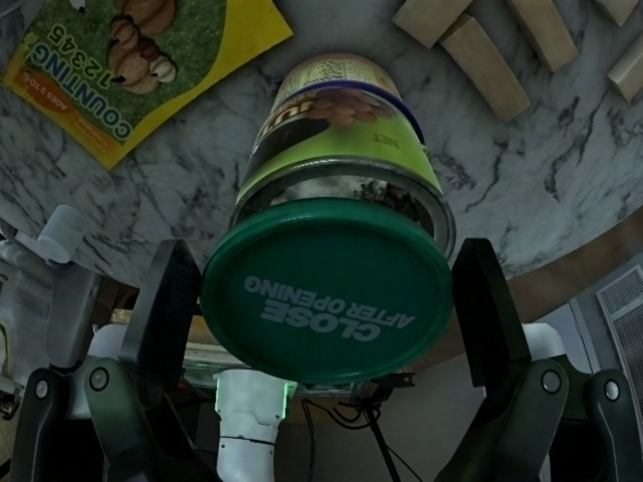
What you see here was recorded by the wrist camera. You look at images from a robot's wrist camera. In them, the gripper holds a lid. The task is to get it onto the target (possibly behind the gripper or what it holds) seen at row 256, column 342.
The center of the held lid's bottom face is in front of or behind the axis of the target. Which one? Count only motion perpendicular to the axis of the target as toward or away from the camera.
behind
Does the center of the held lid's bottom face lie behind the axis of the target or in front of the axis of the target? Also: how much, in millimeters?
behind, 5.7 mm
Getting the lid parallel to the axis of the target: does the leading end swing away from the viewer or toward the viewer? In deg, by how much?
toward, 13°
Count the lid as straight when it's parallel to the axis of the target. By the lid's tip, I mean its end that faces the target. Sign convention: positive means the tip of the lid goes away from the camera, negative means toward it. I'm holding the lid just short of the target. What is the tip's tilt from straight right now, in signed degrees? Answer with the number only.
13
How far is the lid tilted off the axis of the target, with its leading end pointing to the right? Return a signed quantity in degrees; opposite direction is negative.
-1
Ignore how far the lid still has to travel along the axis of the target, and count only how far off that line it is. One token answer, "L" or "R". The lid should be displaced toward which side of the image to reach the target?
R
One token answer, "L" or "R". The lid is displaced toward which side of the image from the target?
L
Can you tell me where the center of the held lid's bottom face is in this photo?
[327, 308]
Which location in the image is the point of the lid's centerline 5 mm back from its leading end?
[326, 319]
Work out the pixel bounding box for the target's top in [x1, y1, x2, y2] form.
[227, 159, 457, 311]
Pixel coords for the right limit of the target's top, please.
[453, 255]
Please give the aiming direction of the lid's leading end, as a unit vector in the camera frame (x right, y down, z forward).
[0.02, -0.59, 0.80]
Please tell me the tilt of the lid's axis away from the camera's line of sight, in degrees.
49°
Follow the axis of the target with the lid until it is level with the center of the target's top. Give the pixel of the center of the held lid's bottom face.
[327, 265]
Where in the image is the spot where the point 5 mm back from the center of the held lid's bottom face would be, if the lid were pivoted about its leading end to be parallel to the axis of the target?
[326, 321]
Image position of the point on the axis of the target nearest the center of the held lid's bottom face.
[343, 299]
